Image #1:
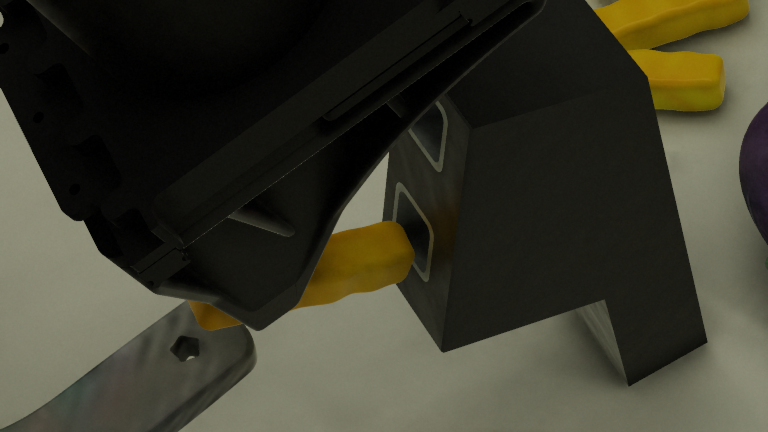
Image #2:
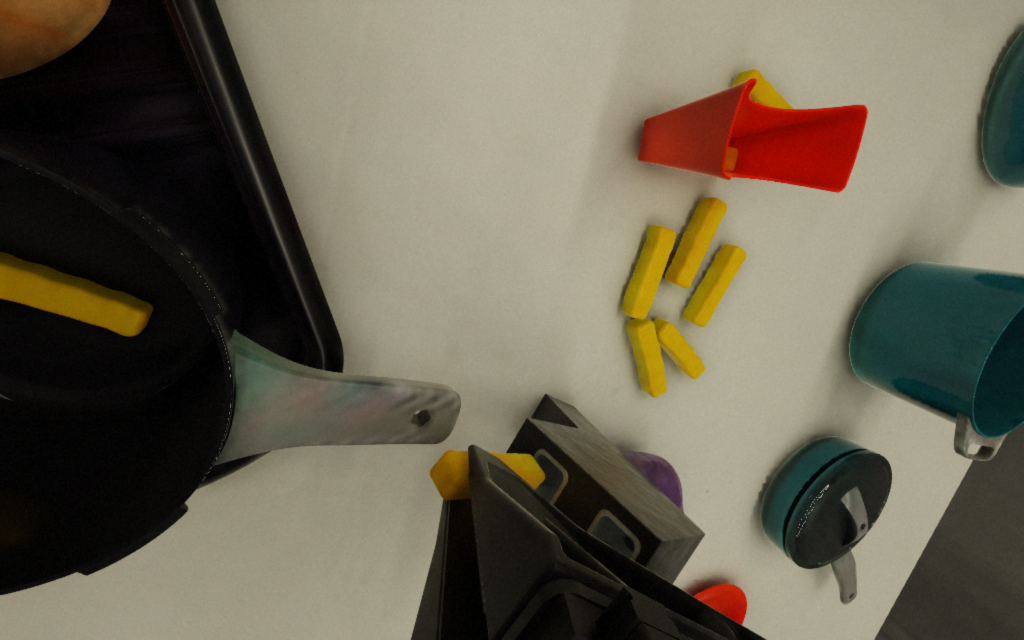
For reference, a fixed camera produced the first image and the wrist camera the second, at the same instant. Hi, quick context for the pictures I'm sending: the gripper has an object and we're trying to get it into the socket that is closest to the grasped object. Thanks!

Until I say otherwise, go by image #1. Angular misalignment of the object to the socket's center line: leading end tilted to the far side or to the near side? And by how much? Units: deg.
Far side, 3.2°

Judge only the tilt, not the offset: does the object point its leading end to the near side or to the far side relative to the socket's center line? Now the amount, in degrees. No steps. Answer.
Far side, 3.2°

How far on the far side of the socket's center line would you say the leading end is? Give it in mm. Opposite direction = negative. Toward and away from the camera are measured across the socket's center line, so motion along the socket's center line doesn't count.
3

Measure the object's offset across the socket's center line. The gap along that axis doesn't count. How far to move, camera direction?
3 mm toward the camera.

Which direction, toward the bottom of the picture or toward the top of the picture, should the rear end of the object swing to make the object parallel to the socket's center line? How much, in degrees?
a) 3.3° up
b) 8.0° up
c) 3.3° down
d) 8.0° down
c

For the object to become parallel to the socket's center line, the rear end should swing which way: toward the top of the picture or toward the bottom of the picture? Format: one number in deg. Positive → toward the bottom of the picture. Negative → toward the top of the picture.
3.3

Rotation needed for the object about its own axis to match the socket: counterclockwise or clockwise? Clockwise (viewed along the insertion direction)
Counterclockwise

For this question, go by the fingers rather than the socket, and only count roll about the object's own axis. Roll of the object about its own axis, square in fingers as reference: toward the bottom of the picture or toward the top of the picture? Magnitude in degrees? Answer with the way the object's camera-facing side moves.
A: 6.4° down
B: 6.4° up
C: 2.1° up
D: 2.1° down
A
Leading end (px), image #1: (405, 249)
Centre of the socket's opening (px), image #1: (412, 231)
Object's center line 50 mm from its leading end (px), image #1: (208, 298)
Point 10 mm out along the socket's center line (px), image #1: (373, 243)
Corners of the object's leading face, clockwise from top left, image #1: (401, 217), (420, 253), (408, 281), (390, 245)
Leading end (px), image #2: (532, 474)
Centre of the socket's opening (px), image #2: (543, 479)
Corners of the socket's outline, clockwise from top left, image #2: (540, 451), (566, 476), (546, 508), (521, 482)
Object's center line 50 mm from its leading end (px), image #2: (449, 475)
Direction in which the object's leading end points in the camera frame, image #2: [0.57, 0.25, 0.78]
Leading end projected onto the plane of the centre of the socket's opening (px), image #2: (535, 474)
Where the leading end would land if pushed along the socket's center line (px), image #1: (413, 247)

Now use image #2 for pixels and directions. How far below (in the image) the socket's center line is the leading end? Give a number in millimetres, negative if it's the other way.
-2

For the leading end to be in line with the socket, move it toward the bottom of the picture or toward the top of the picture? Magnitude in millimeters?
Down, 2 mm
